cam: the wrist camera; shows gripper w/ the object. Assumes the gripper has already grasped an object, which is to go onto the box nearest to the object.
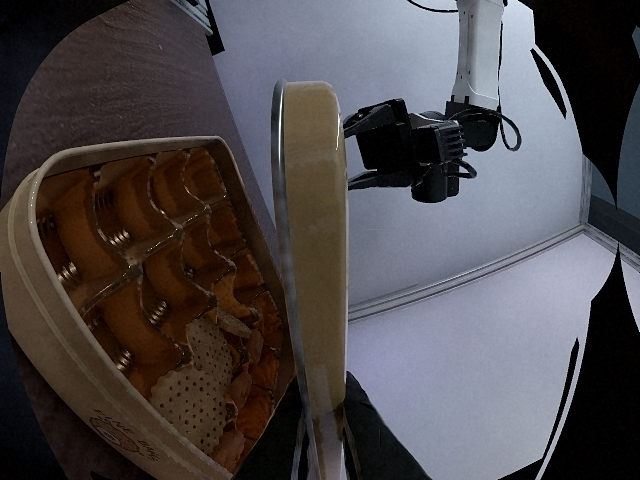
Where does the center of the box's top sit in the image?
(239, 295)
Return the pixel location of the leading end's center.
(304, 276)
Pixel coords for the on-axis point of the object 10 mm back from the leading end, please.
(322, 275)
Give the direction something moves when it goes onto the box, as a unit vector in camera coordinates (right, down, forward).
[-0.95, 0.29, 0.08]
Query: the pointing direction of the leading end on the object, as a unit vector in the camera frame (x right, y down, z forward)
[-1.00, 0.06, -0.03]
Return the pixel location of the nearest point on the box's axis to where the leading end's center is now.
(301, 278)
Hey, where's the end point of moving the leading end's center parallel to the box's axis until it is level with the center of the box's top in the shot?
(247, 292)
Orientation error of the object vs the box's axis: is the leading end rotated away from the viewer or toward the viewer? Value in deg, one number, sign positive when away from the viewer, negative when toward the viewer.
-8
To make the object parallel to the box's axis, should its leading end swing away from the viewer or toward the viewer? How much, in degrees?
8 degrees away
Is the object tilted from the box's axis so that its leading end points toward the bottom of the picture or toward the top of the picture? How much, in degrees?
13 degrees up
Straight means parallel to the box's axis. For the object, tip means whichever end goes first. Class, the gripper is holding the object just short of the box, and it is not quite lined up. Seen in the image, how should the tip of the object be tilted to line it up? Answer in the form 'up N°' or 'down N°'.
down 13°
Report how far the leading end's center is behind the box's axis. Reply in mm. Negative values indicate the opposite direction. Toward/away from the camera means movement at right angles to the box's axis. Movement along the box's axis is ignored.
11.8
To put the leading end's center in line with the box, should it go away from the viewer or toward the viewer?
toward
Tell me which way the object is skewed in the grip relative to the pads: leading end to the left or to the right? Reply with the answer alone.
left
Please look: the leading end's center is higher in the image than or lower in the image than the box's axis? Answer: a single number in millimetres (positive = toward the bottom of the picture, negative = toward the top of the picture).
-0.7
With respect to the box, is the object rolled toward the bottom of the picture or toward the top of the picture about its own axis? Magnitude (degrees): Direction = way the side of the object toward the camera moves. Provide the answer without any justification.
4 degrees down
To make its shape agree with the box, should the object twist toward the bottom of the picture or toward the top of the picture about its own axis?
up
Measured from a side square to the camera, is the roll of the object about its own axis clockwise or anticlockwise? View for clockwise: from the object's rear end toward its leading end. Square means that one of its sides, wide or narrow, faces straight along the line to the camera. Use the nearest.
anticlockwise
